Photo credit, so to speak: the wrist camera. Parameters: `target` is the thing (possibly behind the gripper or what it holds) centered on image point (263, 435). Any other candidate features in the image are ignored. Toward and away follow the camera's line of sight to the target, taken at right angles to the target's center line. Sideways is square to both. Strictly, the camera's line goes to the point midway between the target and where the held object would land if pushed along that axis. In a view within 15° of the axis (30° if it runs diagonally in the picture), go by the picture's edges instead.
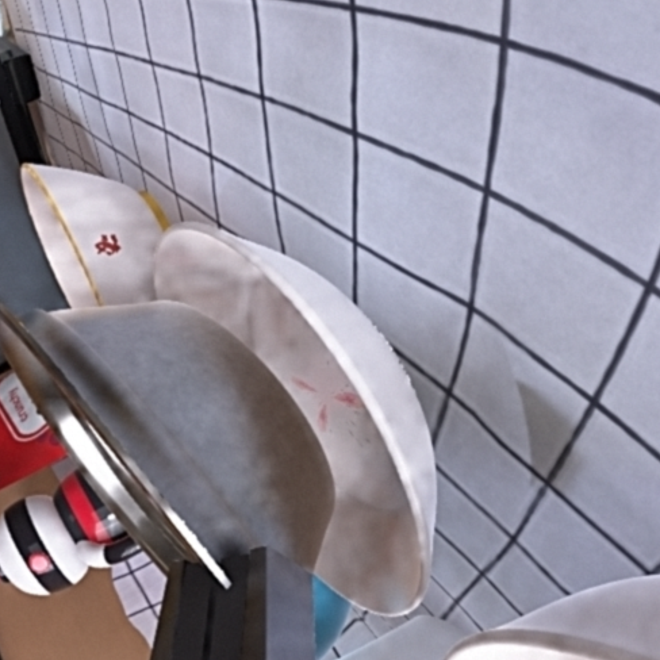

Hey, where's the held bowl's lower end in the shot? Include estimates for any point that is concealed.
[236, 414]

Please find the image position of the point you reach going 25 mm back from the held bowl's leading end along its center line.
[186, 455]

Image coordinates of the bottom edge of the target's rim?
[369, 609]

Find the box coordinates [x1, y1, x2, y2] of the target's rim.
[155, 233, 419, 611]

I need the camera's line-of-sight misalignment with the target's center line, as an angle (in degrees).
73.0

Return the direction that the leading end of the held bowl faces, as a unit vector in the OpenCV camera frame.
[0.75, -0.54, 0.39]

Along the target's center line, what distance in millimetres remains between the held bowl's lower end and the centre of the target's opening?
12 mm

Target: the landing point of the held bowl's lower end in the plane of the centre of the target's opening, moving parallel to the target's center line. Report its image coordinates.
[263, 399]

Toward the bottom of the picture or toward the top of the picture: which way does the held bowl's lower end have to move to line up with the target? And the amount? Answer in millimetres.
13 mm down

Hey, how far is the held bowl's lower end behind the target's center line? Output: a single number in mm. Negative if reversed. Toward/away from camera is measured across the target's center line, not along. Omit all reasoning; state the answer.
-24

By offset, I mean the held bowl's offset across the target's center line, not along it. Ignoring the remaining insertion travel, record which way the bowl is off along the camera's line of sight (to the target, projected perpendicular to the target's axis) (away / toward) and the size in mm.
Toward, 24 mm

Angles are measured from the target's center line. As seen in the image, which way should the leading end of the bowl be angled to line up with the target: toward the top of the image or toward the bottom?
bottom

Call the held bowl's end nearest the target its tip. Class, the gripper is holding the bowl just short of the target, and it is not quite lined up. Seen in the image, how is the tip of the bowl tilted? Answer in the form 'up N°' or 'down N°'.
up 8.2°

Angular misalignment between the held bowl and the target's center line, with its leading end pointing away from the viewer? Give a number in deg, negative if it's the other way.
3.8

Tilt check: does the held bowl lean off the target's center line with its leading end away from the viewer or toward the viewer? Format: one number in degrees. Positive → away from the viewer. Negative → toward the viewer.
3.8
